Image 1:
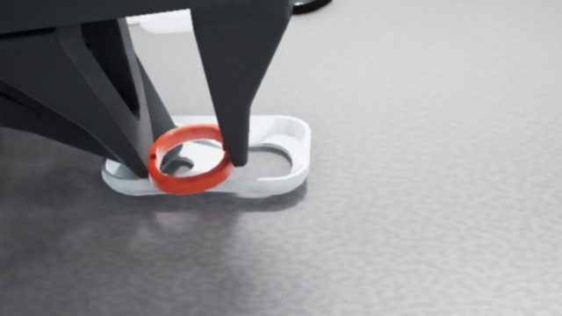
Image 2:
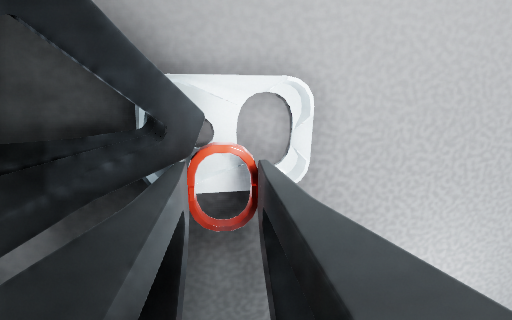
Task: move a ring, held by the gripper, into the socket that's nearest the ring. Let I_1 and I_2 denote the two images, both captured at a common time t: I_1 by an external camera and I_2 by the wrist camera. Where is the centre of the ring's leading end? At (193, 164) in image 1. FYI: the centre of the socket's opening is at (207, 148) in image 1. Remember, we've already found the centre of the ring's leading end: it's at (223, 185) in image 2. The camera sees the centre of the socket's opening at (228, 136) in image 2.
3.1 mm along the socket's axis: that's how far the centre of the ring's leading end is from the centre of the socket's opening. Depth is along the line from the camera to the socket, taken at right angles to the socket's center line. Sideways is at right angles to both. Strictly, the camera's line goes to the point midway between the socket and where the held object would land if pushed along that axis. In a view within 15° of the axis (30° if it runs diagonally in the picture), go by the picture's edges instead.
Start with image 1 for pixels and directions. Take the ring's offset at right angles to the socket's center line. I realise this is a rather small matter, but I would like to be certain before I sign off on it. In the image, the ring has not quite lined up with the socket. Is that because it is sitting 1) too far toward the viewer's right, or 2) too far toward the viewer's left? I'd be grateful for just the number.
2
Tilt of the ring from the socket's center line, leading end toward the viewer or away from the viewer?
Away
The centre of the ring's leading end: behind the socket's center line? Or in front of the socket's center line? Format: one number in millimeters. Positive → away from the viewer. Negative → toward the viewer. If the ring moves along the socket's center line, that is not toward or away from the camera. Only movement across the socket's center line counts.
-14.3
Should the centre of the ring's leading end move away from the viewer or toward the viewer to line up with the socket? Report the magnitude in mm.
Away, 14.3 mm
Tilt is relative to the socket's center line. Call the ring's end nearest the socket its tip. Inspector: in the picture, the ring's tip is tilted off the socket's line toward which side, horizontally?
Right
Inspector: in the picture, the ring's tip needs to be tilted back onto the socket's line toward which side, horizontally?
Left
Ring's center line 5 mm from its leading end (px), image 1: (189, 147)
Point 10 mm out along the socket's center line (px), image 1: (205, 113)
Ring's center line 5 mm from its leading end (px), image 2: (223, 192)
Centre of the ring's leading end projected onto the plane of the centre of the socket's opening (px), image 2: (221, 181)
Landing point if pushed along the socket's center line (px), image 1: (194, 175)
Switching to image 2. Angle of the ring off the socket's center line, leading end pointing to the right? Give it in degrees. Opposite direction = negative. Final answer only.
7.4
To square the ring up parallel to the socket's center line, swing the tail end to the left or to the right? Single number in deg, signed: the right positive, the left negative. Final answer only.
7.4
